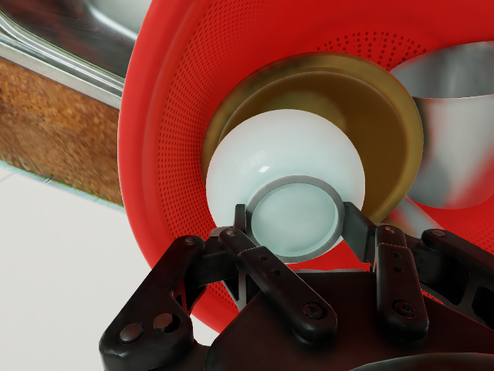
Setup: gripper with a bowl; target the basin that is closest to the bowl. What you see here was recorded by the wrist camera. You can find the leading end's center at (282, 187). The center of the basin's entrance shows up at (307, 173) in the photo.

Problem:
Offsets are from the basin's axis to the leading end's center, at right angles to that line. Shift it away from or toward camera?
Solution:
Away
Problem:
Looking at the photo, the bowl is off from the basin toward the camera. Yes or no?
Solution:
Yes
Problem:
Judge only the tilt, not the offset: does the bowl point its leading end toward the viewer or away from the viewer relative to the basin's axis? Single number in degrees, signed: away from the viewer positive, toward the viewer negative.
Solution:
+7
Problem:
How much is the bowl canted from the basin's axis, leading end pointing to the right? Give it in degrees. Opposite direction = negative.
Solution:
-6
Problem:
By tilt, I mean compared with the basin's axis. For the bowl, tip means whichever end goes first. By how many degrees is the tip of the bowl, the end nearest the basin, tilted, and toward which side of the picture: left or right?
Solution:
6° to the left
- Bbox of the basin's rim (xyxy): [212, 70, 409, 242]
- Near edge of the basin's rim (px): (287, 74)
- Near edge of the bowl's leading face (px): (262, 112)
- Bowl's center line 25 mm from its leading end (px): (287, 200)
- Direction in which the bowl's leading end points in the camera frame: [-0.01, -0.40, 0.92]
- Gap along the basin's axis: 2.55 cm
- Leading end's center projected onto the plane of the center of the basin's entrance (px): (280, 172)
